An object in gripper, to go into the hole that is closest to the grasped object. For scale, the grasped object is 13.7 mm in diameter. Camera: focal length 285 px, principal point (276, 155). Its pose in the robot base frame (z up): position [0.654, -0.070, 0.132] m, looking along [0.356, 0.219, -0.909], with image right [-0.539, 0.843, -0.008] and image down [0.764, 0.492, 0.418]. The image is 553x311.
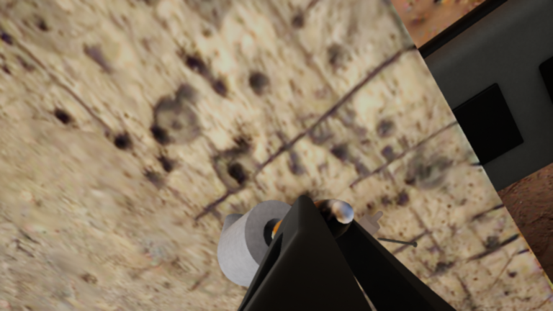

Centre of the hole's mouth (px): (279, 235)
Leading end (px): (286, 235)
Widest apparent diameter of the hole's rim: 36 px
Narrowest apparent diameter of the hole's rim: 29 px
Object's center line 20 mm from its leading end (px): (305, 228)
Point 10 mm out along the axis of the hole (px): (290, 228)
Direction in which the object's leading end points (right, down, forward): [-0.30, 0.37, 0.88]
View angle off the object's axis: 20.4°
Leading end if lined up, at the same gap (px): (285, 231)
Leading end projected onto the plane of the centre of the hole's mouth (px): (280, 239)
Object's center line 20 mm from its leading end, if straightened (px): (314, 221)
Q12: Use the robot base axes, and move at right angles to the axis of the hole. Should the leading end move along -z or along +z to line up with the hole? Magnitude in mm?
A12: 1 mm -z
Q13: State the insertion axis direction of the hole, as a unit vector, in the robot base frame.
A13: [0.88, 0.00, -0.48]
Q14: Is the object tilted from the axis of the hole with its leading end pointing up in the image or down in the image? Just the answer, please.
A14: Up
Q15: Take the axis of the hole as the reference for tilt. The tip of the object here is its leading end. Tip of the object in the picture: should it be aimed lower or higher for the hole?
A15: lower
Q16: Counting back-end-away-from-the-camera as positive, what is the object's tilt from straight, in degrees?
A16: -13.4 degrees
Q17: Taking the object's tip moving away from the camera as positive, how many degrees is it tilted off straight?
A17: 13.4°
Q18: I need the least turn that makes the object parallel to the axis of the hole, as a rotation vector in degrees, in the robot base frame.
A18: [-4, -11, -6]
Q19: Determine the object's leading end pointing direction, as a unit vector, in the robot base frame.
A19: [0.76, 0.13, -0.64]
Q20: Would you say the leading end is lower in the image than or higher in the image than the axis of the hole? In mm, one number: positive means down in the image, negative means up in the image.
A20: 2
